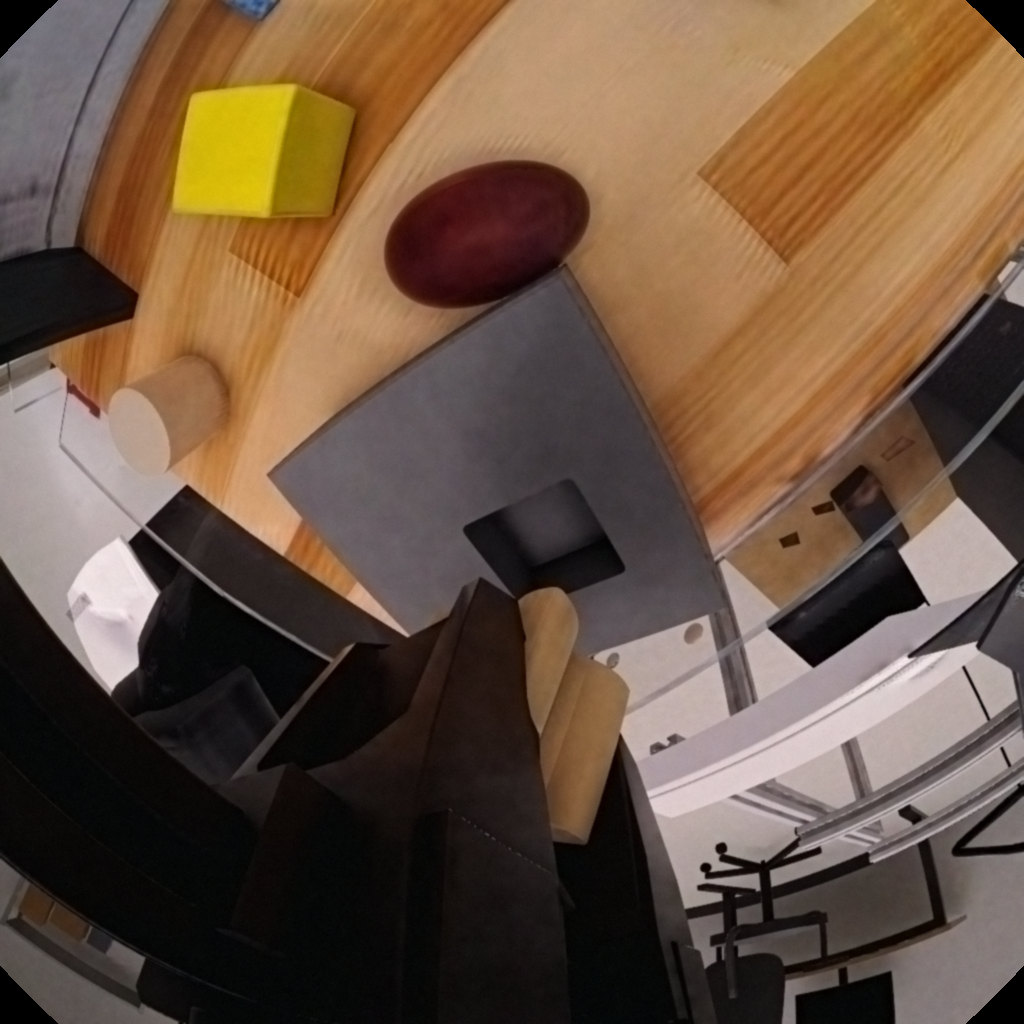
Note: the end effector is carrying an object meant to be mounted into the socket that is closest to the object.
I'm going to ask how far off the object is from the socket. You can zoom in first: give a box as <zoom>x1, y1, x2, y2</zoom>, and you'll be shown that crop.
<zoom>330, 430, 830, 930</zoom>
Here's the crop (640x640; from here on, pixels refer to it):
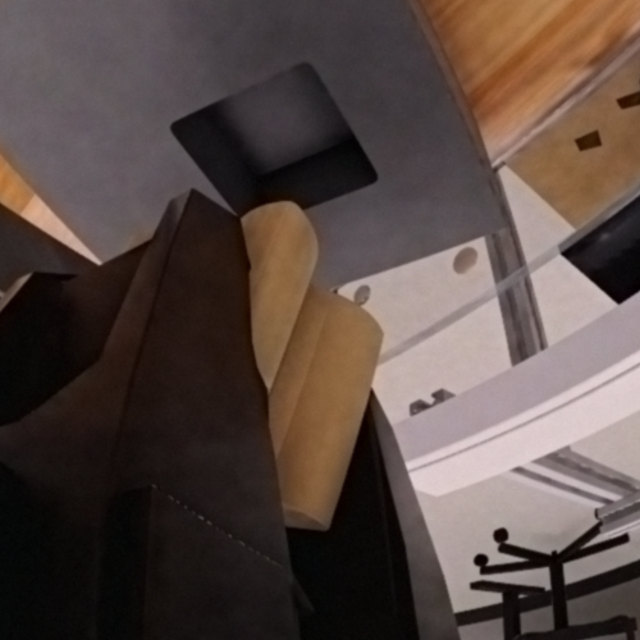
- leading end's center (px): (257, 286)
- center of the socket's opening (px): (275, 153)
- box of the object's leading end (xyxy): [128, 195, 389, 348]
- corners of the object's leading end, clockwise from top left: (128, 232), (294, 195), (389, 336), (231, 348)
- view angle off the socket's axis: 38 deg

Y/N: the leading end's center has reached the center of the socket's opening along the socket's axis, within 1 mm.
no
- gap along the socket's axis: 31.6 mm
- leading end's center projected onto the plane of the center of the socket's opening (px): (278, 134)

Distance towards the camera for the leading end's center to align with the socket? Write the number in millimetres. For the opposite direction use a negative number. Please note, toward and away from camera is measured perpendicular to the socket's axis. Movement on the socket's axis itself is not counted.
-4.0

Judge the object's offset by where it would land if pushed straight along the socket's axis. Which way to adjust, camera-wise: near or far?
Far.

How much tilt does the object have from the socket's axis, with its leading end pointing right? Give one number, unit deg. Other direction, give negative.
+12

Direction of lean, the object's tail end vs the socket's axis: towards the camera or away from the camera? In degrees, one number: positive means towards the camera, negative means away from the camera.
-4

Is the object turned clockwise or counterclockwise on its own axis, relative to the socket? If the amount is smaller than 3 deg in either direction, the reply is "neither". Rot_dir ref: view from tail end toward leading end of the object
neither
